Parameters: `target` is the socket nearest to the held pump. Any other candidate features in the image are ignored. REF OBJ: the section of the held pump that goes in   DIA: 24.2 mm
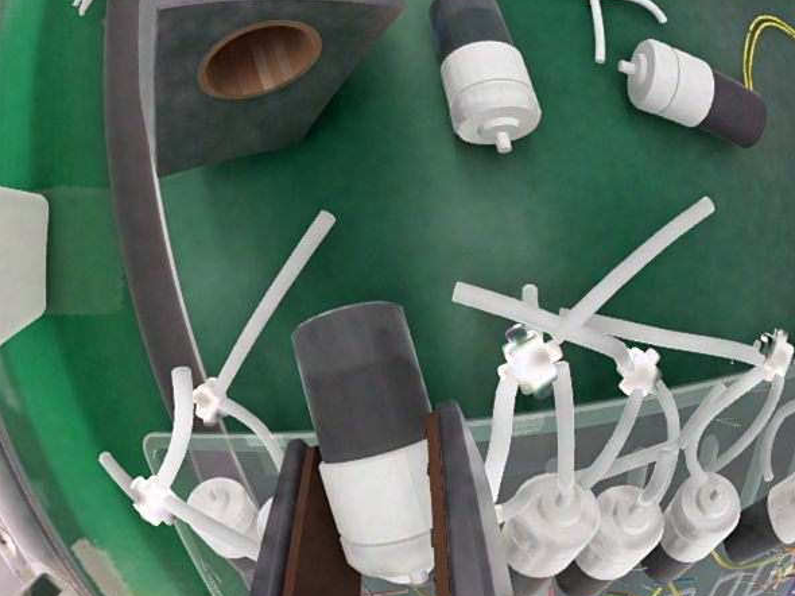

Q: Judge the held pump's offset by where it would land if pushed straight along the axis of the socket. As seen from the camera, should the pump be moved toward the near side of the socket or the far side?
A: near
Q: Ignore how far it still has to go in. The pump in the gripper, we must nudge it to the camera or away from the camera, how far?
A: To the camera, 2.2 mm.
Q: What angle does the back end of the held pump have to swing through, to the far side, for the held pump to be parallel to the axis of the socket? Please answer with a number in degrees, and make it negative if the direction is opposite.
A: 18
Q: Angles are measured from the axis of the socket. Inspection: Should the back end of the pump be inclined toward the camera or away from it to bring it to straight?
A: The back end should be inclined 18° away from the camera.
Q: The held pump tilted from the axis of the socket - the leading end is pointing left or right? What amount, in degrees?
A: right, 6°
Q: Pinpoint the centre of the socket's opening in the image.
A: [260, 63]
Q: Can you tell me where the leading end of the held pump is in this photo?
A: [344, 313]
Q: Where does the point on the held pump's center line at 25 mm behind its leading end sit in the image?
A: [375, 428]
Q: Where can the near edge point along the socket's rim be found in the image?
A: [250, 30]
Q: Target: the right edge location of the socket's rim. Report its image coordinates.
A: [314, 46]
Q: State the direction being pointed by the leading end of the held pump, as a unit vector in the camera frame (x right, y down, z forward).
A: [-0.27, -0.95, 0.17]
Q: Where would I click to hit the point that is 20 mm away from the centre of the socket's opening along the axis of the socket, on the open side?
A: [283, 130]
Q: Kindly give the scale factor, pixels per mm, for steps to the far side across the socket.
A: 2.3
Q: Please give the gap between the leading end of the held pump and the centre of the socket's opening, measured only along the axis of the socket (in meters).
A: 0.0628 m
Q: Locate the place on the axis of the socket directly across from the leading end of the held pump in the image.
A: [348, 313]
